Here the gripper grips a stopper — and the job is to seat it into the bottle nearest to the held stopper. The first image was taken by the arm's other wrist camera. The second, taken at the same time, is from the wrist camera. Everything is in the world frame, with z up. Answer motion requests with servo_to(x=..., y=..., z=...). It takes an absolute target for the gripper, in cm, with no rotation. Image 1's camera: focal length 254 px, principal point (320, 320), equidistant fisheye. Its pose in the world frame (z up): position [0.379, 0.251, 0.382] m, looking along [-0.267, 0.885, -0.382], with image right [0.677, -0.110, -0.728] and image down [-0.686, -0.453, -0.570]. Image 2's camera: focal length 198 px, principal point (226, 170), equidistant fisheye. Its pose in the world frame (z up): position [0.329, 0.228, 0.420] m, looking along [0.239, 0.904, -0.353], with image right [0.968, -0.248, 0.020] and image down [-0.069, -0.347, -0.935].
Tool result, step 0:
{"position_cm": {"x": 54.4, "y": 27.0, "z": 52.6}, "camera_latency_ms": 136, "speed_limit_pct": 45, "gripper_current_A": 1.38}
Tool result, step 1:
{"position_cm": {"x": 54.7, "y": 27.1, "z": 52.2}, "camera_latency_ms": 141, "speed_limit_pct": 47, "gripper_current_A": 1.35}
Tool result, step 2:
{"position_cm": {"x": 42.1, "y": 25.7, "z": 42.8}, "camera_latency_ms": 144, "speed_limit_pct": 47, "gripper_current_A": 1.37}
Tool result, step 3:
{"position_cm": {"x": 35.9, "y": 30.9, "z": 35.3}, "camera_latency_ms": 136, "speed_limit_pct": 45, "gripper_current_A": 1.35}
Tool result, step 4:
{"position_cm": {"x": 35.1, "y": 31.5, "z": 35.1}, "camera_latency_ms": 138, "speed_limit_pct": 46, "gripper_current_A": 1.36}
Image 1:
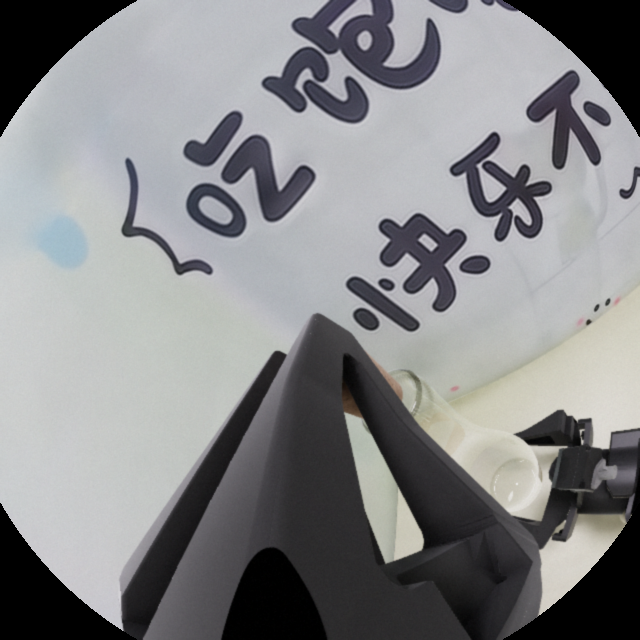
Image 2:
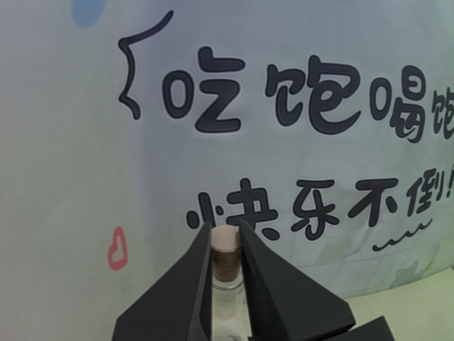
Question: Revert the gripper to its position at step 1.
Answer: servo_to(x=54.7, y=27.1, z=52.2)
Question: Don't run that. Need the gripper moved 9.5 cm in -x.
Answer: servo_to(x=25.6, y=31.5, z=35.1)
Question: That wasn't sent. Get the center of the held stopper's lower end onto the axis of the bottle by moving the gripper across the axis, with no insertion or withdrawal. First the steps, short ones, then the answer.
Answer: Now at {"x": 35.1, "y": 31.5, "z": 35.1}
Move by {"x": 0.1, "y": 0.2, "z": 0.0}
x: 35.1 + 0.1 = 35.2
y: 31.5 + 0.2 = 31.7
z: 35.1 + 0.0 = 35.1
=> servo_to(x=35.2, y=31.7, z=35.1)
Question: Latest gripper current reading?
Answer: 1.36 A
